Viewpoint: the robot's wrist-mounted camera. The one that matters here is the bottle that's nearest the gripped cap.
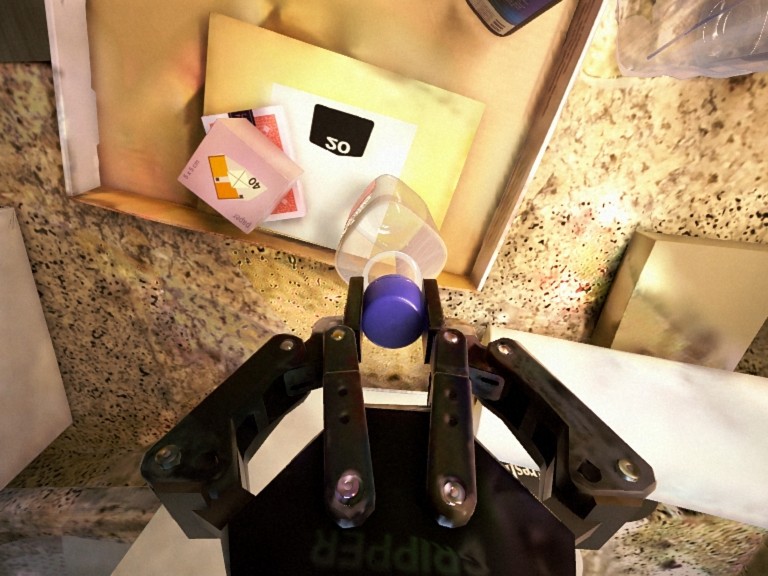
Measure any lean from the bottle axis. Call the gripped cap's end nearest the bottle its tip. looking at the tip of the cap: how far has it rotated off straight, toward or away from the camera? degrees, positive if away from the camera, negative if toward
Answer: -4°
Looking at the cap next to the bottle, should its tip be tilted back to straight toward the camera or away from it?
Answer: Its tip should be tilted back away from the camera.
